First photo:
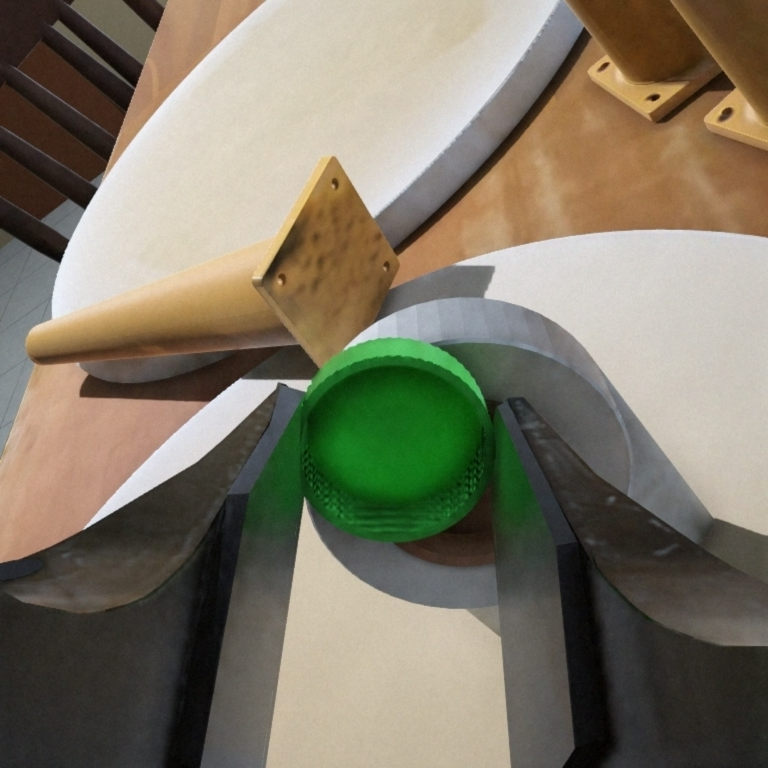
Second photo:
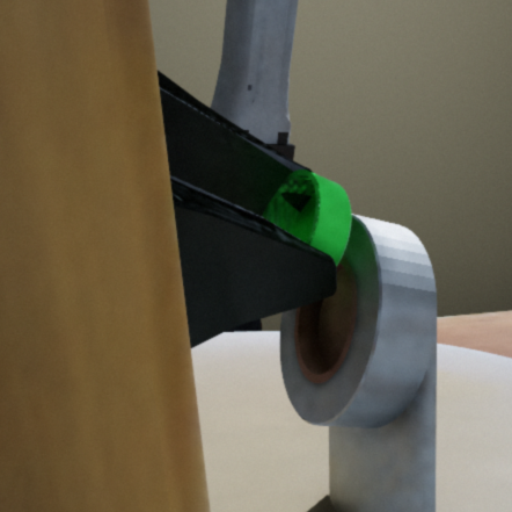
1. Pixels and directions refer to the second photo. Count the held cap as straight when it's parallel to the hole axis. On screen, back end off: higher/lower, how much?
Higher, 6.3°
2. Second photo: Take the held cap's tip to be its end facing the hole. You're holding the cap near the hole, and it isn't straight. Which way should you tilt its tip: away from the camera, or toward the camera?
toward
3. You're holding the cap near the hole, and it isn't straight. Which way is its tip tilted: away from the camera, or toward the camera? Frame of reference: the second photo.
away
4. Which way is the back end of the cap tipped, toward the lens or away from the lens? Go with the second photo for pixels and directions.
Toward the lens
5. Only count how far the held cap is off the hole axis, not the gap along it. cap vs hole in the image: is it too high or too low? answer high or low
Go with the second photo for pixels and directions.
high
